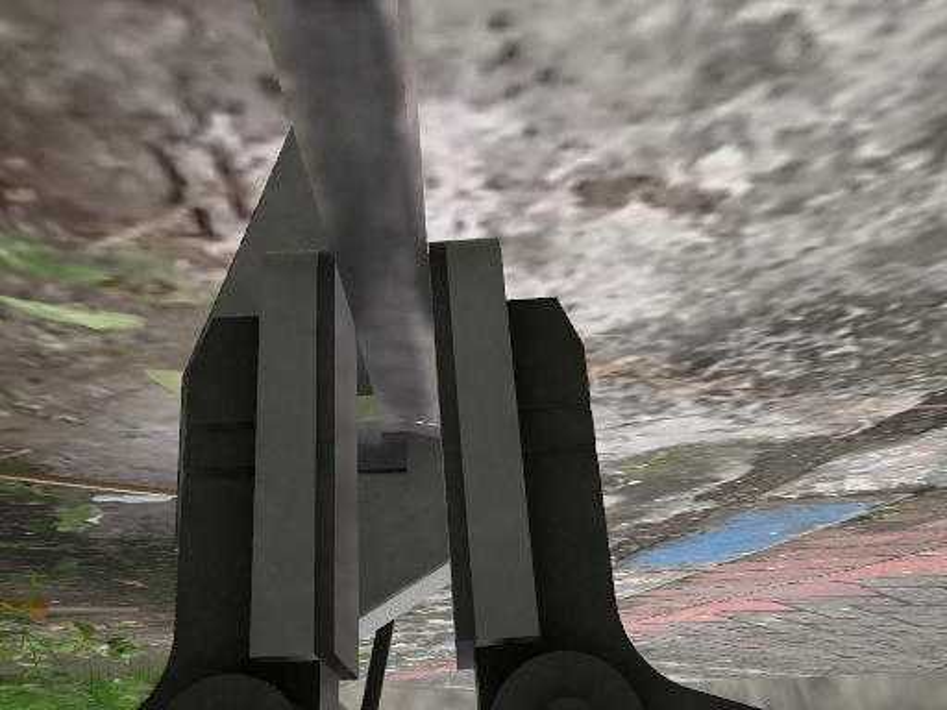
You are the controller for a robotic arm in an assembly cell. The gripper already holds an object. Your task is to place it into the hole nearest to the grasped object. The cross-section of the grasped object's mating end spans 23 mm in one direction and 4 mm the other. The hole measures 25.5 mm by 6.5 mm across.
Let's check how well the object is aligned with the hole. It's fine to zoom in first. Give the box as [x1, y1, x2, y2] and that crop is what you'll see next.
[130, 140, 700, 710]
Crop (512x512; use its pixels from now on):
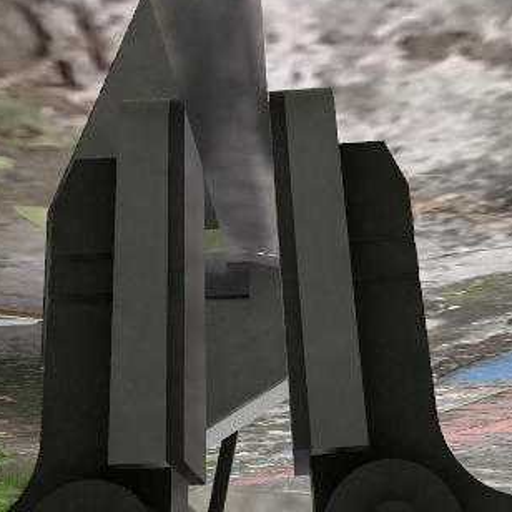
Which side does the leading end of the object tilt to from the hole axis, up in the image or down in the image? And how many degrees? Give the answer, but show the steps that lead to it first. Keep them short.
Leading end at [255, 267]
50 mm back along its center line: [241, 194]
If it were straight, that would be at [247, 184]
The difference has a component of 9.7 px down in the image
At about 7.02 px/mm, that's 9.7 / 7.02 = 1.4 mm
Its tail end leans asin(1.4 / 50) = 2° that way, so its leading end points up in the image
Final answer: Up, 2°
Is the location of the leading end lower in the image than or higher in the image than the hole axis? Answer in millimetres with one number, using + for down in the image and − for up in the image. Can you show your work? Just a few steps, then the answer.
Leading end at [255, 267], hole at [181, 283]
Gap along the axis ≈ 2.1 mm
Pushed straight in, it lands at [255, 269]
Its miss has a component of 14.3 px up in the image
Scale that way ≈ 5.25 px/mm
Offset = 14.3 / 5.25 = 2.7 mm
Final answer: -2.7
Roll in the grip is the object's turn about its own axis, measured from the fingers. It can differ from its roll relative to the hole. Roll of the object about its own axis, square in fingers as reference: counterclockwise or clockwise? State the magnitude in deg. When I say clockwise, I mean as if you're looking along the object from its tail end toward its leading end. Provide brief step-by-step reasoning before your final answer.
Across its leading end, its midline runs from [215, 263] to [295, 271]
Square in the fingers, that would run from [215, 269] to [295, 264]
So it's rolled about 9° clockwise
Final answer: Clockwise, 9°
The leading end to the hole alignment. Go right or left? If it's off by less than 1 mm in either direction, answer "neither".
Left
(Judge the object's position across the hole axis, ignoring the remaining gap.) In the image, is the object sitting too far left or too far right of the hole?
Right
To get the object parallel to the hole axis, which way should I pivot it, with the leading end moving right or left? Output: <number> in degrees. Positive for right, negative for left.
-1
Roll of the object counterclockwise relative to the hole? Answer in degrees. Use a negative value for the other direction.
-8
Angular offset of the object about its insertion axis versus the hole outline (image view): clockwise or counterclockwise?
clockwise
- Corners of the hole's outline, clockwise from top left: [112, 268], [249, 264], [250, 298], [111, 302]
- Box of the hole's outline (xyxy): [111, 264, 250, 302]
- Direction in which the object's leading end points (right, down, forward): [-0.02, 0.27, 0.96]
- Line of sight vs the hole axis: 13°
